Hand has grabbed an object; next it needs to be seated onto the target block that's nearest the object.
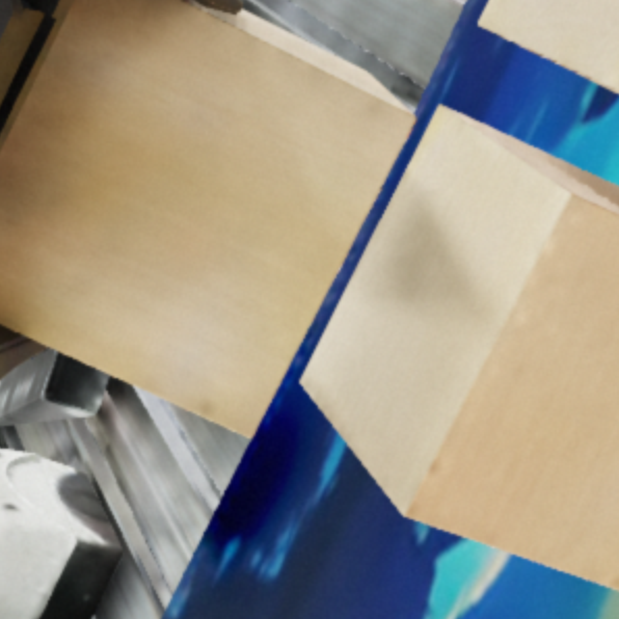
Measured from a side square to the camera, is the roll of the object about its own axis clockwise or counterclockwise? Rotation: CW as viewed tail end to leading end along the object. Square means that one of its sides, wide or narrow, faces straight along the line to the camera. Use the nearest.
Clockwise
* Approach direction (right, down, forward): [0.84, 0.36, 0.40]
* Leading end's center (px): (315, 242)
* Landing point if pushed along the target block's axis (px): (420, 285)

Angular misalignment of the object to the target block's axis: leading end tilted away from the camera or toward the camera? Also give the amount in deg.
13.7 deg toward

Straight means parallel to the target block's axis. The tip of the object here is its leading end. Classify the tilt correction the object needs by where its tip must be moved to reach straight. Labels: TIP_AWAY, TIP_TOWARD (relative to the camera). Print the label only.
TIP_AWAY
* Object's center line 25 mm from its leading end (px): (185, 180)

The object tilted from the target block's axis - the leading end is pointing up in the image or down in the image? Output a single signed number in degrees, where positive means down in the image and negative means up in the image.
3.4

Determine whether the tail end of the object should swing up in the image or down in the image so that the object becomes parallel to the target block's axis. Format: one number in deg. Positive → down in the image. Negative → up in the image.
3.4

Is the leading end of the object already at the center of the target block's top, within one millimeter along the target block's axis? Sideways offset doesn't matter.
No
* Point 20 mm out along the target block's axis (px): (326, 257)

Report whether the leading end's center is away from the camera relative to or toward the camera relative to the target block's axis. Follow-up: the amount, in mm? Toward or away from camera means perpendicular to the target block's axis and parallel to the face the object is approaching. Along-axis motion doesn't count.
1.7 mm away
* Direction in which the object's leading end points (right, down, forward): [0.89, 0.43, 0.17]
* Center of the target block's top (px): (421, 296)
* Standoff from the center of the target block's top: 22.2 mm
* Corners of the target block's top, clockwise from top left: (438, 101), (572, 191), (402, 519), (296, 383)
